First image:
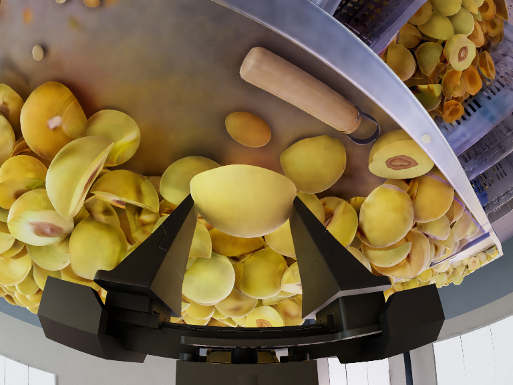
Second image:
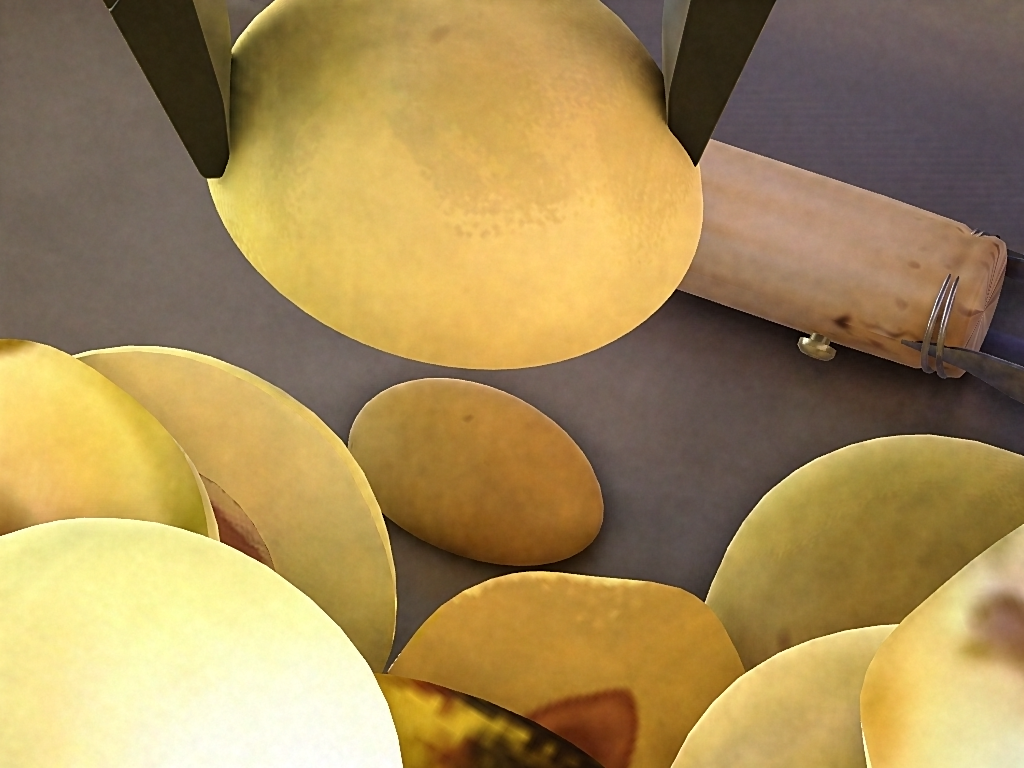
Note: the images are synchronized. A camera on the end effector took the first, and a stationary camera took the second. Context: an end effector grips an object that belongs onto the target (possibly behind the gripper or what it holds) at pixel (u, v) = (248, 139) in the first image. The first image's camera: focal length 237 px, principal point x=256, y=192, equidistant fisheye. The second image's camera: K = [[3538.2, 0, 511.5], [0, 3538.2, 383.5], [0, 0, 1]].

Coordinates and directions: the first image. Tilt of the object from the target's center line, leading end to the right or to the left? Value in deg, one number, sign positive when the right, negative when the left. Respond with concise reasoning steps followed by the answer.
Leading end at x=244, y=190
20 mm back along its center line: x=244, y=221
If it were straight, that would be at x=245, y=218
The difference has a component of 0.7 px to the left
At about 1.68 px/mm, that's 0.7 / 1.68 = 0.4 mm
Its back end leans asin(0.4 / 20) = 1° that way, so its leading end points to the right
Answer: 1
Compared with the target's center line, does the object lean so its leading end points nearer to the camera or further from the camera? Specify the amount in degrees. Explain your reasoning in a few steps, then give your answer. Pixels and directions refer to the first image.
Leading end at x=244, y=190
20 mm back along its center line: x=244, y=221
If it were straight, that would be at x=245, y=218
The difference has a component of 3.0 px further from the camera
At about 0.81 px/mm, that's 3.0 / 0.81 = 3.7 mm
Its back end leans asin(3.7 / 20) = 11° that way, so its leading end points nearer to the camera
Answer: Nearer, 11 degrees
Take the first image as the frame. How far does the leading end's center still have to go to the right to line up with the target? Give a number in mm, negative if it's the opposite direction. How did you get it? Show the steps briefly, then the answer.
Leading end at x=244, y=190, target at x=248, y=139
Gap along the axis ≈ 48.8 mm
Pushed straight on, it lands at x=243, y=139
Its miss has a component of 4.9 px to the left
Scale that way ≈ 1.31 px/mm
Offset = 4.9 / 1.31 = 3.7 mm
Answer: 3.7
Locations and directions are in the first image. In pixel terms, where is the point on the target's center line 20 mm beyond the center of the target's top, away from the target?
x=249, y=158
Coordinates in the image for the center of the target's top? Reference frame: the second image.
x=473, y=422
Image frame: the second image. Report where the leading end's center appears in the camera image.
x=451, y=177
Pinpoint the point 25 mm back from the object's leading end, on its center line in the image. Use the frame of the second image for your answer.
x=452, y=63
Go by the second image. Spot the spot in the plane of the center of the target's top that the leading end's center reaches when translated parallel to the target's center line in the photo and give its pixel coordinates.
x=447, y=422
